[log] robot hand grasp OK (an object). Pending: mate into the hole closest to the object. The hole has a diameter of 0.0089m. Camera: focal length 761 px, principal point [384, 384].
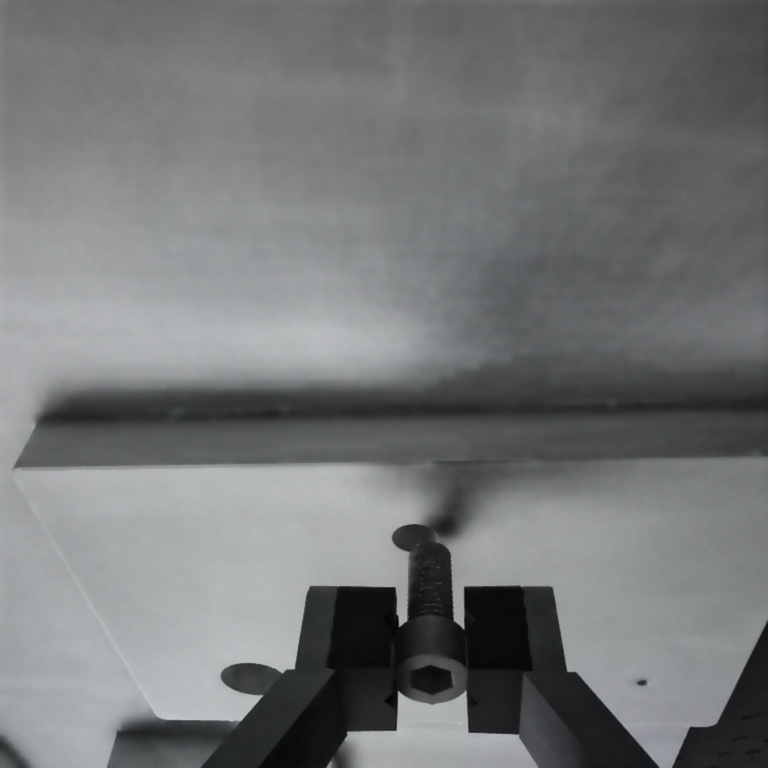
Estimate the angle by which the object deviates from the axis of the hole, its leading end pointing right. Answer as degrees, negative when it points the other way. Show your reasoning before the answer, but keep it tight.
Leading end at [429, 555]
20 mm back along its center line: [430, 638]
If it were straight, that would be at [429, 651]
The difference has a component of 1.1 px right
At about 5.79 px/mm, that's 1.1 / 5.79 = 0.2 mm
Its back end leans asin(0.2 / 20) = 1° that way, so its leading end points left
Answer: -1
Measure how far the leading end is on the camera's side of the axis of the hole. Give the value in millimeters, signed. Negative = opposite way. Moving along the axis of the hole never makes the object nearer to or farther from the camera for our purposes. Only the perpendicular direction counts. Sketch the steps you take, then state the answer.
Leading end at [429, 555], hole at [415, 538]
Gap along the axis ≈ 3.9 mm
Pushed straight in, it lands at [429, 538]
Its miss has a component of 0.2 px towards the camera
Scale that way ≈ 3.07 px/mm
Offset = 0.2 / 3.07 = 0.1 mm
Answer: 0.1
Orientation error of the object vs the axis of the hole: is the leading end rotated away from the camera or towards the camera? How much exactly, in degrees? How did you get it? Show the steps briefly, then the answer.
If it were straight, the object would be seen about 55° from end-on
It's seen about 44° from end-on
Its back end leans 55 - 44 = 11° towards the camera, so its leading end points away from the camera
Answer: Away, 11°
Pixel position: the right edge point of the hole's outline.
[438, 539]
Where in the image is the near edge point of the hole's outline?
[415, 524]
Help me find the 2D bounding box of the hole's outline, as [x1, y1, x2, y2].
[392, 524, 437, 552]
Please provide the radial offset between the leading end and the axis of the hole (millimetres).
2.8 mm
